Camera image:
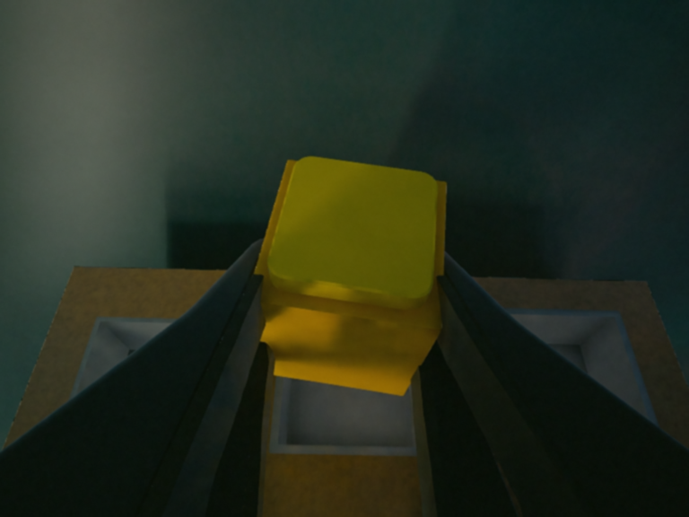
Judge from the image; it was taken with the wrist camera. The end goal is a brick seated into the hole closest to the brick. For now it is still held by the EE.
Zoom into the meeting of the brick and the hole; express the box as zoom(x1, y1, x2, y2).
zoom(160, 127, 550, 517)
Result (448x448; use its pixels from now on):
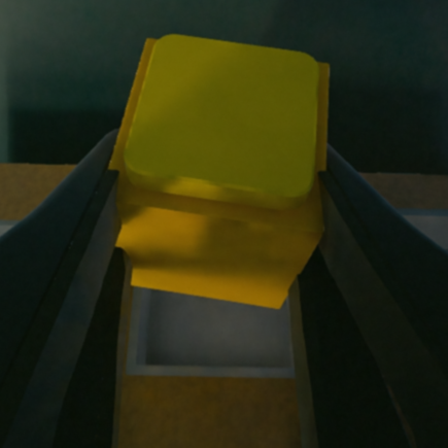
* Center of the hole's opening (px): (222, 282)
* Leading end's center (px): (213, 225)
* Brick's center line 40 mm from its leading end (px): (226, 119)
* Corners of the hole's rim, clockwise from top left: (149, 208), (294, 212), (307, 368), (135, 364)
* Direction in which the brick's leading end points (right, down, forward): [-0.05, 0.53, 0.85]
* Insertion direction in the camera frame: [-0.03, 0.53, 0.84]
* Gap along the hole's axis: 15.2 mm
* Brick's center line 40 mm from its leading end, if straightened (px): (221, 117)
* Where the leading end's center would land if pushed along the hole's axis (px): (211, 251)
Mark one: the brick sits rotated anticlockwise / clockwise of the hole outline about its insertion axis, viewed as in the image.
clockwise
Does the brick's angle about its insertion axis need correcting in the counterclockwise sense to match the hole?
Yes.
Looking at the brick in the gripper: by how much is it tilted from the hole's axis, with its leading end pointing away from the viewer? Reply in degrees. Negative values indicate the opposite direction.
0
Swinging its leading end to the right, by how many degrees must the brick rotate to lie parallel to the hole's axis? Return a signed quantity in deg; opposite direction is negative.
+1
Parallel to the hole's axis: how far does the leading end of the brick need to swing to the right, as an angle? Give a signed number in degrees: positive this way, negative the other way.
+1
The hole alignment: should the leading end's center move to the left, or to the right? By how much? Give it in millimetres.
Right, 3.2 mm
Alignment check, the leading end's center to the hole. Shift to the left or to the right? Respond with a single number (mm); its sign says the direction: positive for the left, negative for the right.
-3.2
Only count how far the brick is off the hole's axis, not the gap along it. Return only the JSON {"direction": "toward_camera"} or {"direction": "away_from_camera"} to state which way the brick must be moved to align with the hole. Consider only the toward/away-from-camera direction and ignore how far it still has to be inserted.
{"direction": "toward_camera"}
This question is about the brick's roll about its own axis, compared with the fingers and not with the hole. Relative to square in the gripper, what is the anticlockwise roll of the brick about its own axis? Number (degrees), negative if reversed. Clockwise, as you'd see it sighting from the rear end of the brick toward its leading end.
-8
